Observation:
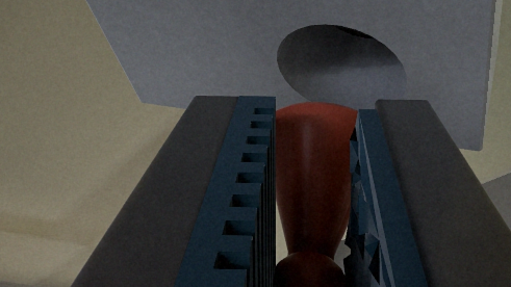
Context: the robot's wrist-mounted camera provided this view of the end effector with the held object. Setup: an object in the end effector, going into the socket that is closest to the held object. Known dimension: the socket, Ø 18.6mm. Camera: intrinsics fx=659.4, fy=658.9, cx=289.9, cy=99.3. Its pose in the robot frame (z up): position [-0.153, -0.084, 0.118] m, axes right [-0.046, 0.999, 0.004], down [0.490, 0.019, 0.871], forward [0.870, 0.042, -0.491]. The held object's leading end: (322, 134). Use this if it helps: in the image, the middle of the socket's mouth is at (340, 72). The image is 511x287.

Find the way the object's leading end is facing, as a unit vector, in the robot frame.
[0.07, 0.11, -0.99]
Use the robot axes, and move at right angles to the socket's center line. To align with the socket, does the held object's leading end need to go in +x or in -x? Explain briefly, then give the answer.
Move right ≈ -0.3 mm, along [0.06, 0.95, 0.31]
Move away from the camera ≈ -1.6 mm, along [0.99, -0.09, 0.09]
x: -0.3 × 0.06 + -1.6 × 0.99 = -1.6 mm
So: -x
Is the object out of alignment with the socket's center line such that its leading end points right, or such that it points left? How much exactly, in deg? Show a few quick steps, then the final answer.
Leading end at (322, 134)
10 mm back along its center line: (315, 203)
If it were straight, that would be at (300, 198)
The difference has a component of 15.5 px right
At about 8.02 px/mm, that's 15.5 / 8.02 = 1.9 mm
Its back end leans asin(1.9 / 10) = 11° that way, so its leading end points left
So: Left, 11°
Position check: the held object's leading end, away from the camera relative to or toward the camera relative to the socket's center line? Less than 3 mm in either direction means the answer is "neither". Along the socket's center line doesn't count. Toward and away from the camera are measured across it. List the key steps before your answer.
Leading end at (322, 134), socket at (340, 72)
Gap along the axis ≈ 9.8 mm
Pushed straight in, it lands at (340, 79)
Its miss has a component of 6.8 px away from the camera
Scale that way ≈ 4.4 px/mm
Offset = 6.8 / 4.4 = 1.5 mm
So: neither
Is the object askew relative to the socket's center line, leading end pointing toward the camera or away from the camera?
Toward
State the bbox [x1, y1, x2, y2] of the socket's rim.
[276, 24, 406, 114]
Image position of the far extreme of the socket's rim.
(328, 109)
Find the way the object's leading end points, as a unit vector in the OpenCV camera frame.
[0.11, -0.83, 0.55]
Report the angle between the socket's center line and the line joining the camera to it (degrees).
51°
